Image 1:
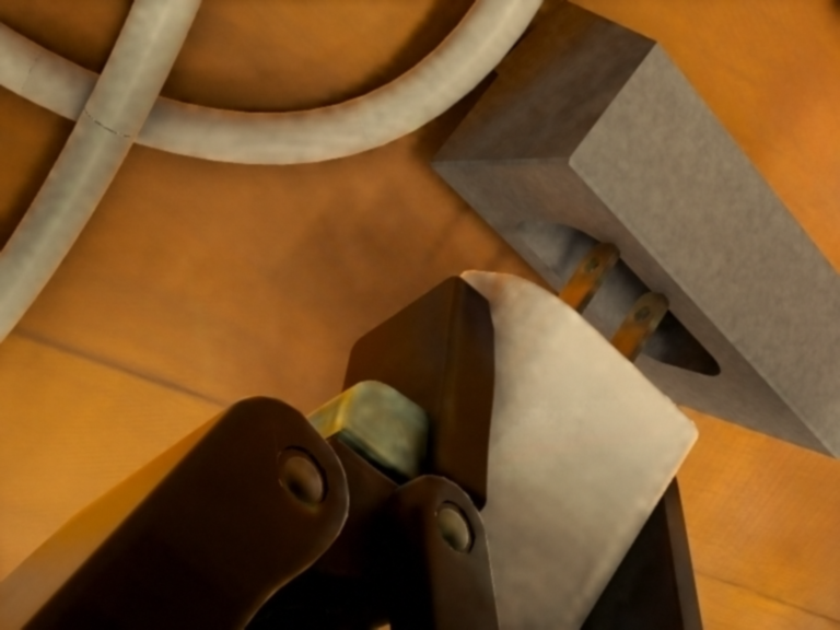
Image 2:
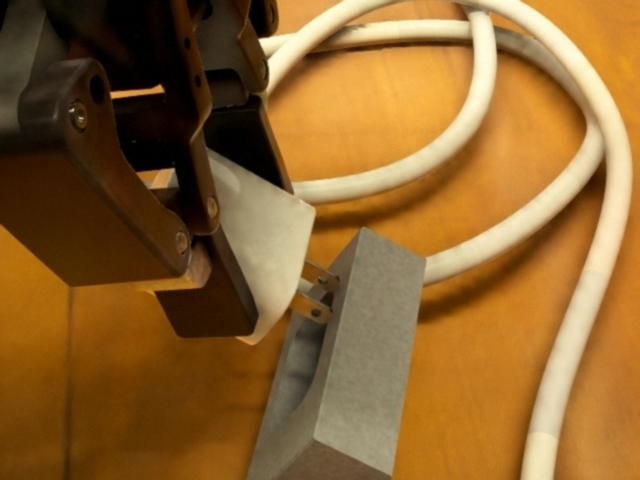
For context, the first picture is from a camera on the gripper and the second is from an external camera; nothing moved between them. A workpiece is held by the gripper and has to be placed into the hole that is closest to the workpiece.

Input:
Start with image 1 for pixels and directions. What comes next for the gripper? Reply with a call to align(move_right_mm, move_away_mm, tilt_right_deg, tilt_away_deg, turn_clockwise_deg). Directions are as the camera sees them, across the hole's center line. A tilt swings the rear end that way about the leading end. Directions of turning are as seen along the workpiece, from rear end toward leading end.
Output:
align(0.5, 18.7, -2, 2, 1)

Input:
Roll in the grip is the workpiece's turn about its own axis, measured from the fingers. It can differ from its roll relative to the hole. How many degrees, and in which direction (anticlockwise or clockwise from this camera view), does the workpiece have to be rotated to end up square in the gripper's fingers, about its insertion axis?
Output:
2°, clockwise
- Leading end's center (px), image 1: [634, 270]
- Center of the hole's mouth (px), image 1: [617, 299]
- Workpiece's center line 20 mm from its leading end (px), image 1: [566, 374]
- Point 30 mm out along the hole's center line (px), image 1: [518, 436]
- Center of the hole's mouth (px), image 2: [301, 359]
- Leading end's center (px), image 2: [333, 302]
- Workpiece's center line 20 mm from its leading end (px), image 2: [272, 268]
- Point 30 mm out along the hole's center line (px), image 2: [207, 312]
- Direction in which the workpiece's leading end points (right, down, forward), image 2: [0.85, 0.47, 0.25]
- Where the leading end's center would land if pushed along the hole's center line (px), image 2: [334, 302]
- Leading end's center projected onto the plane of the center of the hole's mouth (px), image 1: [635, 269]
